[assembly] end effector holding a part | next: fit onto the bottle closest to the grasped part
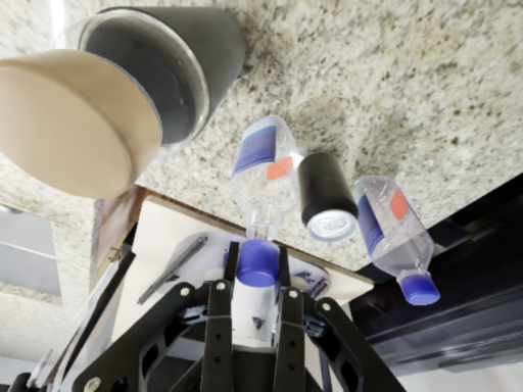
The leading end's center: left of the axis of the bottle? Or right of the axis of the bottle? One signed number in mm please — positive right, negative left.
0

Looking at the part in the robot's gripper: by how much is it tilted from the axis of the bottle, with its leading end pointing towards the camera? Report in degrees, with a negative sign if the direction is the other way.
5

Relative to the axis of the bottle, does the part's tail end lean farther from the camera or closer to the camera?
farther

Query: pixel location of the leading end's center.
[259, 250]

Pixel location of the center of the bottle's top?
[261, 233]

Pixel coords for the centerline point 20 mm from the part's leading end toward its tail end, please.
[257, 275]

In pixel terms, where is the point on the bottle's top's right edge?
[276, 234]

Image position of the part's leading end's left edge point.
[239, 248]

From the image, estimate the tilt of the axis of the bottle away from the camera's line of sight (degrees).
51°

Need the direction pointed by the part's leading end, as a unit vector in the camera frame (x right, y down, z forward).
[0.08, -0.72, 0.69]

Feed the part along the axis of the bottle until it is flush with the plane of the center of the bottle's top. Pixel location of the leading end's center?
[261, 232]

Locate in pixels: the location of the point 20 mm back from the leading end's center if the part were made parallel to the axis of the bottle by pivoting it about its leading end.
[257, 274]
